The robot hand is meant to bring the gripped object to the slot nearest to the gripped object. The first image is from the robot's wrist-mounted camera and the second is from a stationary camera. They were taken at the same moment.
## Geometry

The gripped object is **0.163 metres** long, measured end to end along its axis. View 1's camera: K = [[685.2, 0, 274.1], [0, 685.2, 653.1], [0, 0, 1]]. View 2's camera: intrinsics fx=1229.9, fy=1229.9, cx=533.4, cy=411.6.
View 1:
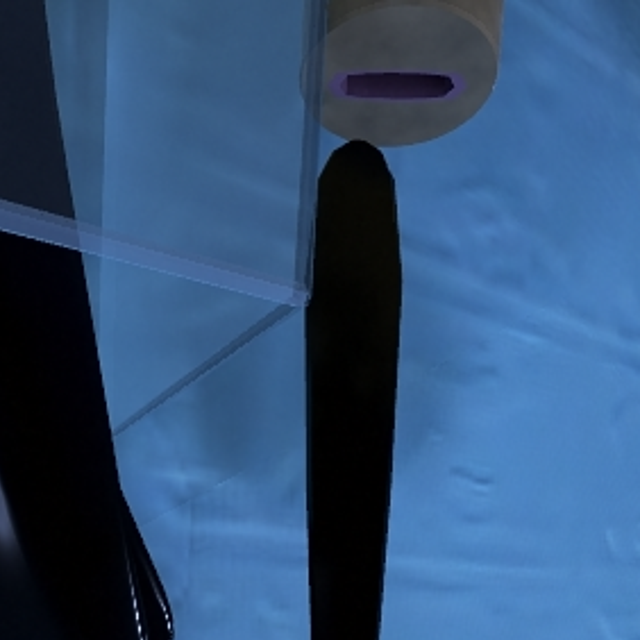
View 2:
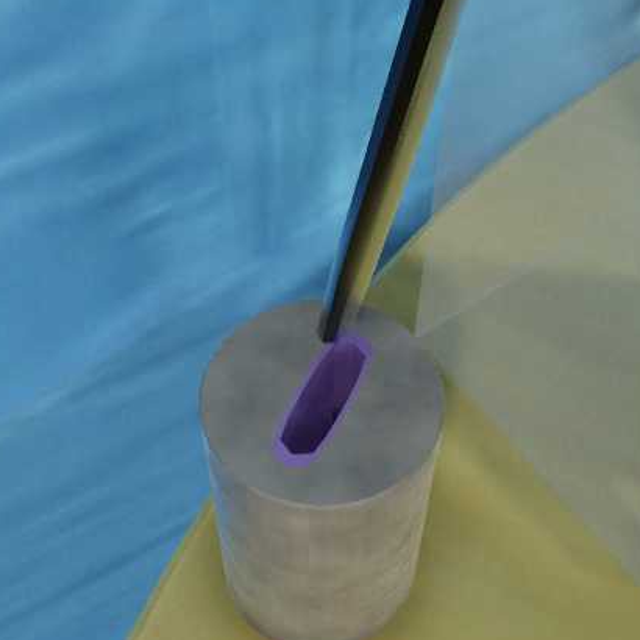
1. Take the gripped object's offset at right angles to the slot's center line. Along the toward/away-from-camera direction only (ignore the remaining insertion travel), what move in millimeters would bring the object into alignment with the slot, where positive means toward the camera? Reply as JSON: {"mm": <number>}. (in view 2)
{"mm": 4.9}

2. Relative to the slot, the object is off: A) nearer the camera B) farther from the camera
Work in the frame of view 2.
B

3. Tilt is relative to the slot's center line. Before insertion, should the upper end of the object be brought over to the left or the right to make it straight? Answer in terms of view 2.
left

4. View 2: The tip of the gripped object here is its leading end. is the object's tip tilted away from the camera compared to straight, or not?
yes

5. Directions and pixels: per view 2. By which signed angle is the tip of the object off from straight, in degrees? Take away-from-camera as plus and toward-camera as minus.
+3°

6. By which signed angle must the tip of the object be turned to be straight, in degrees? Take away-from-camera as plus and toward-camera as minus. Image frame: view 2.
-3°

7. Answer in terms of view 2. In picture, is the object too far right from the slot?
Yes

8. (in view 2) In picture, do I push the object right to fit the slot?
No
